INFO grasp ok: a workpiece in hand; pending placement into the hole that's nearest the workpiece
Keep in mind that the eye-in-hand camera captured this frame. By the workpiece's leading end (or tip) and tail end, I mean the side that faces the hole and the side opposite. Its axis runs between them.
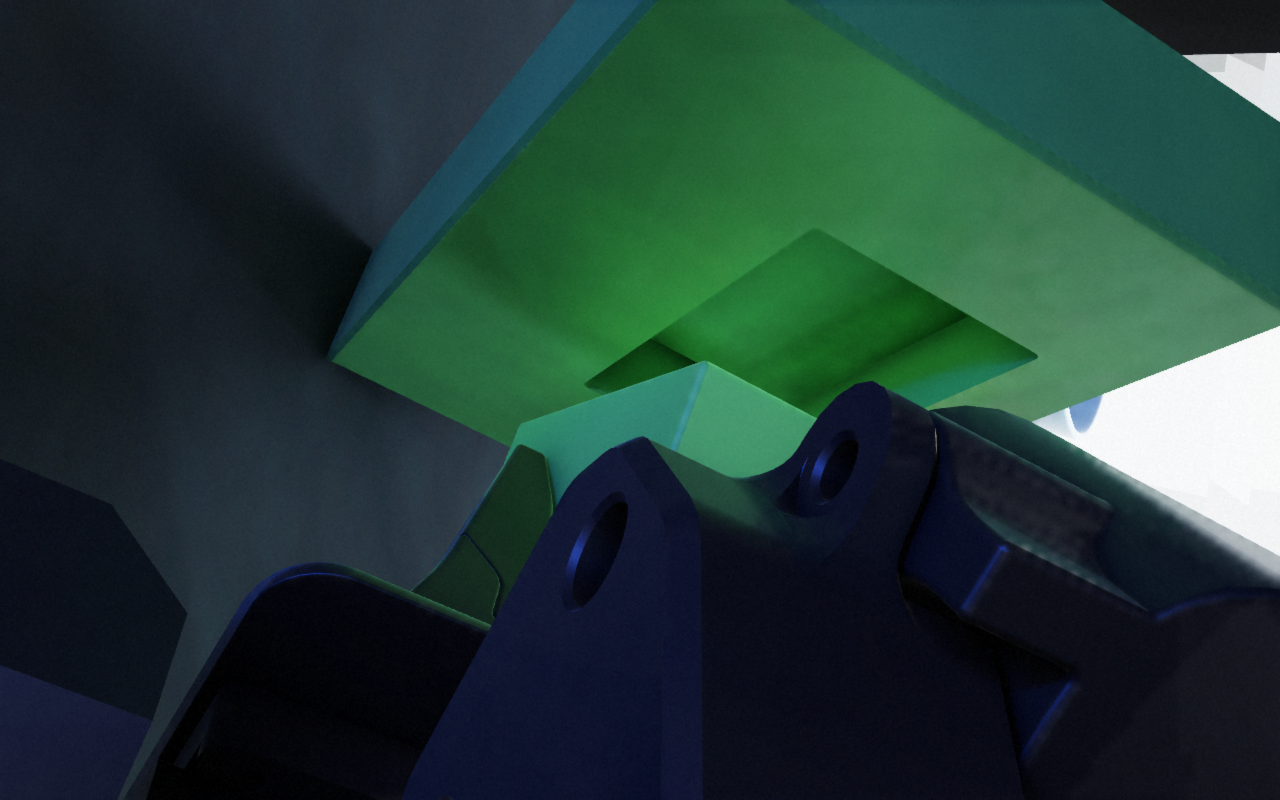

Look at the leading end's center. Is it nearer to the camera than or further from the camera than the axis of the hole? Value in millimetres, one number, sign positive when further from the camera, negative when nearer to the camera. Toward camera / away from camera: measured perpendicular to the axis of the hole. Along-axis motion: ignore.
-4
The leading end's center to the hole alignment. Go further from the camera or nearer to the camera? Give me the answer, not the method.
further
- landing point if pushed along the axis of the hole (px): [722, 339]
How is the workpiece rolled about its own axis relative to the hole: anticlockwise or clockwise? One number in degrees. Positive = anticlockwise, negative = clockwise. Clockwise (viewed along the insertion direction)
-1
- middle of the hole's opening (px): [786, 372]
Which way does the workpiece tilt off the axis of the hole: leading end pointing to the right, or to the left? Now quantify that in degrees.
right, 3°
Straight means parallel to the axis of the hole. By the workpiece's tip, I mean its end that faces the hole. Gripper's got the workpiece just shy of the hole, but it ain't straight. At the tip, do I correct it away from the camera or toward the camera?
Away
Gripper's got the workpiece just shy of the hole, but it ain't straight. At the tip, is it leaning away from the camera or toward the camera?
Toward
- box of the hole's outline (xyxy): [582, 226, 1041, 477]
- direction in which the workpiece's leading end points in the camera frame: [0.34, -0.90, 0.29]
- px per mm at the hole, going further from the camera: 3.4
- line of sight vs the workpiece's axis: 74°
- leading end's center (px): [691, 440]
